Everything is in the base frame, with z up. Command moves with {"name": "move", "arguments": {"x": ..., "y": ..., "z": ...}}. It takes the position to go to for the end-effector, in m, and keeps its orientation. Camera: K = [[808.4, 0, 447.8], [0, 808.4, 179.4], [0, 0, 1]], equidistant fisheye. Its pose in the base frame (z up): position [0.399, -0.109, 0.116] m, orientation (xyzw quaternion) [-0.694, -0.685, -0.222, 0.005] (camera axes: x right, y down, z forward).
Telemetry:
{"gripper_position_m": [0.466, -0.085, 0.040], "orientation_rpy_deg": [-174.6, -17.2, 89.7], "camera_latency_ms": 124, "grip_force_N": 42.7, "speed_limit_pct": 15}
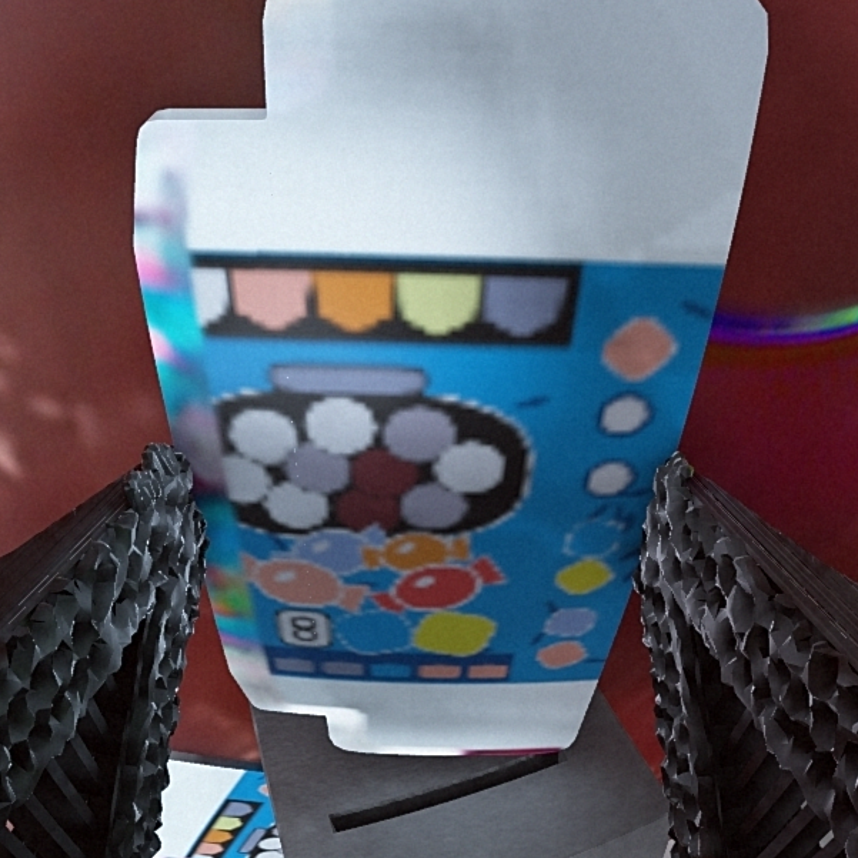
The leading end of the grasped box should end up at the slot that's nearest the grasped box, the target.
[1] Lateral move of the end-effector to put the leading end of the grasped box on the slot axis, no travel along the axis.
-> {"name": "move", "arguments": {"x": 0.466, "y": -0.088, "z": 0.046}}
